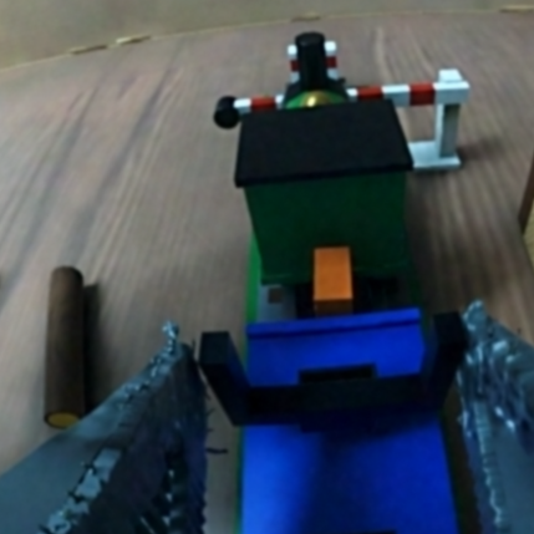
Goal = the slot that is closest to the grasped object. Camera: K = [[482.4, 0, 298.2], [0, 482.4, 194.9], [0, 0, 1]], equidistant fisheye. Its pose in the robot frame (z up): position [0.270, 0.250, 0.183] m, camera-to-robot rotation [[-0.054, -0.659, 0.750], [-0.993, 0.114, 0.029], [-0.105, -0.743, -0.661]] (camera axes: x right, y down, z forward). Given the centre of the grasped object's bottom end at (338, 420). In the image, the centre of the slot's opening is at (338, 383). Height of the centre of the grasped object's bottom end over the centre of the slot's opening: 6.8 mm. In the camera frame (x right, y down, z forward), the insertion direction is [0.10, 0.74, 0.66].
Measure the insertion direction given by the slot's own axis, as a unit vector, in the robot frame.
[0.00, 0.00, -1.00]
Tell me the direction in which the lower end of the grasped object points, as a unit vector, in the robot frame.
[-0.01, 0.01, -1.00]
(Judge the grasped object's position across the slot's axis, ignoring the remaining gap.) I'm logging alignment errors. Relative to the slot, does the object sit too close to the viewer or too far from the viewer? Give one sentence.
It sits too close to the viewer.
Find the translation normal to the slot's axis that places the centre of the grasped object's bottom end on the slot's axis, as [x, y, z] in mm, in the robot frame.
[14.8, -1.2, 0.0]
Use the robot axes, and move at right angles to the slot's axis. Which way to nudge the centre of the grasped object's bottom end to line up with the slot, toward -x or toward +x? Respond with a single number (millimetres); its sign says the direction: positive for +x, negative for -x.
14.8
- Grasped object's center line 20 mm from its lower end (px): (335, 389)
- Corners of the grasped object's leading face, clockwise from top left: (302, 411), (372, 405), (375, 429), (302, 435)
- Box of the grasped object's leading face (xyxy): [302, 405, 375, 435]
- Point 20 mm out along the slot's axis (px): (335, 351)
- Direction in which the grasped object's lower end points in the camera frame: [0.10, 0.75, 0.65]
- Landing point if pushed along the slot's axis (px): (339, 429)
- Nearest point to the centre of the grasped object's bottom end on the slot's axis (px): (337, 373)
